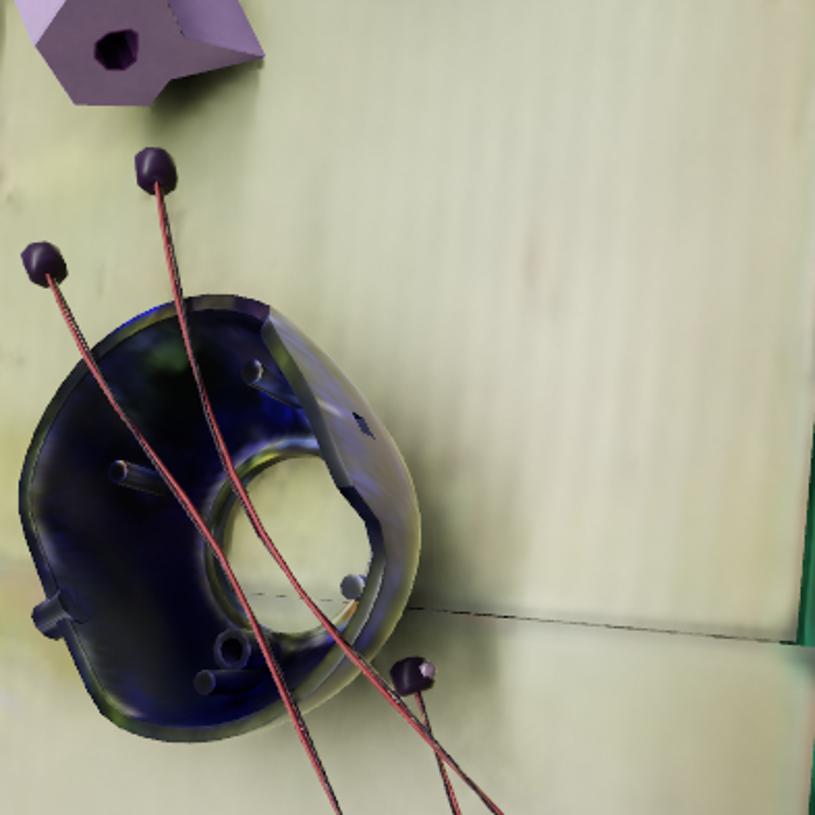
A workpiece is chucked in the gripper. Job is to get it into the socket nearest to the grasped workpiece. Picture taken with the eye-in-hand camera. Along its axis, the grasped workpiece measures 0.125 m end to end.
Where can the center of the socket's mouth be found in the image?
[116, 49]
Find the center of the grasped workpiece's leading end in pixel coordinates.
[408, 659]
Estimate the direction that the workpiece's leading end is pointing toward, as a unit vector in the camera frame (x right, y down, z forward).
[-0.33, -0.92, 0.20]
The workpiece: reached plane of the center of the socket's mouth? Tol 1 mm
no
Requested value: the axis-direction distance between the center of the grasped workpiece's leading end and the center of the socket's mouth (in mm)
120.5
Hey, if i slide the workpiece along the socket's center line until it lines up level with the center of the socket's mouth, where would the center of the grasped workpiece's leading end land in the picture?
[139, 65]
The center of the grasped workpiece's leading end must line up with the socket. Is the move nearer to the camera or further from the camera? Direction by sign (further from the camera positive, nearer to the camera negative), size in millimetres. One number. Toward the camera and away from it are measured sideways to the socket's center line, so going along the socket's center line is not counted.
-4.5
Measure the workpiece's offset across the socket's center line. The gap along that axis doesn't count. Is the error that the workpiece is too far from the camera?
Yes
